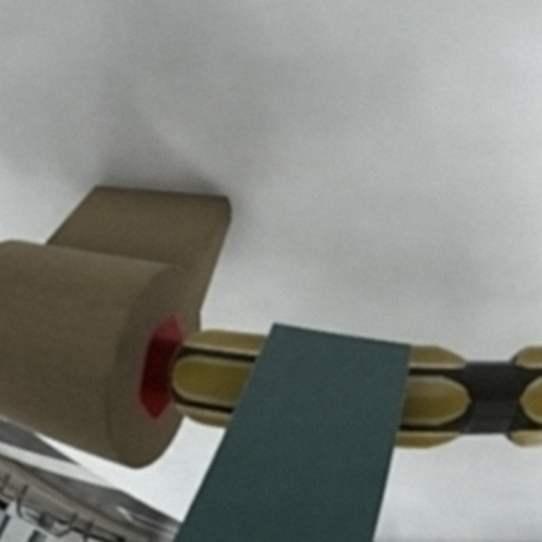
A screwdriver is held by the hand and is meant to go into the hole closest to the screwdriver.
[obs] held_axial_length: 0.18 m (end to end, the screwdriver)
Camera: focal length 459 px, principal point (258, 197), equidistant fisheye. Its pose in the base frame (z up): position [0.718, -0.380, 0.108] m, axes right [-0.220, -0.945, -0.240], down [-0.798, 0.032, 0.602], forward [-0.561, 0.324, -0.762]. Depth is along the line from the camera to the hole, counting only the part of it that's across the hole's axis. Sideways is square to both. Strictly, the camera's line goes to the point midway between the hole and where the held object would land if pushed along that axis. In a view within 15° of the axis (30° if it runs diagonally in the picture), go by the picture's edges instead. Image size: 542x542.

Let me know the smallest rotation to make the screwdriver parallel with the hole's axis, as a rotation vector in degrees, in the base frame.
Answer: [-1, 0, -2]
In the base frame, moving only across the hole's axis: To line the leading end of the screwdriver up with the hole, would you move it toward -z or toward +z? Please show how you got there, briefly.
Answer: Move toward the bottom of the picture ≈ 0.2 mm, along [-0.46, 0.07, 0.89]
Move away from the viewer ≈ 7.6 mm, along [-0.88, 0.12, -0.46]
z: 0.2 × 0.89 + 7.6 × -0.46 = -3.3 mm
=> -z
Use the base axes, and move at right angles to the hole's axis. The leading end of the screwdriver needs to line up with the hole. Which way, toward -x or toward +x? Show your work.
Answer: Move toward the bottom of the picture ≈ 0.2 mm, along [-0.46, 0.07, 0.89]
Move away from the viewer ≈ 7.6 mm, along [-0.88, 0.12, -0.46]
x: 0.2 × -0.46 + 7.6 × -0.88 = -6.8 mm
=> -x
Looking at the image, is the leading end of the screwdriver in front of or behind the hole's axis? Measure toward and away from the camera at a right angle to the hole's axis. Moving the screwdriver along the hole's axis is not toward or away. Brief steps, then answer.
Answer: Leading end at (174, 371), hole at (164, 369)
Gap along the axis ≈ 5.6 mm
Pushed straight in, it lands at (151, 366)
Its miss has a component of 13.3 px toward the viewer
Scale that way ≈ 1.76 px/mm
Offset = 13.3 / 1.76 = 7.6 mm
=> In front
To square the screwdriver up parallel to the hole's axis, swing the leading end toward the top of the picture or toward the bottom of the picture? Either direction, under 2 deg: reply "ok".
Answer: Up
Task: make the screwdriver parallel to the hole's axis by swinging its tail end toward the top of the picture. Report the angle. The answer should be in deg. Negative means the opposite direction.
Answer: -2
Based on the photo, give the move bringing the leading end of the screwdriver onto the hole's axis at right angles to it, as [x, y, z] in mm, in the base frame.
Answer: [-6.7, 1.0, -3.4]
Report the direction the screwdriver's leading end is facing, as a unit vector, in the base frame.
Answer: [0.10, 0.99, 0.03]
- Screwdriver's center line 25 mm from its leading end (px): (290, 387)
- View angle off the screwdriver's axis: 67 deg
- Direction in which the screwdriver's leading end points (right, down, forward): [-0.97, -0.03, 0.25]
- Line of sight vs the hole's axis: 67 deg
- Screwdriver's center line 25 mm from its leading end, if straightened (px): (289, 393)
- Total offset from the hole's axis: 7.6 mm
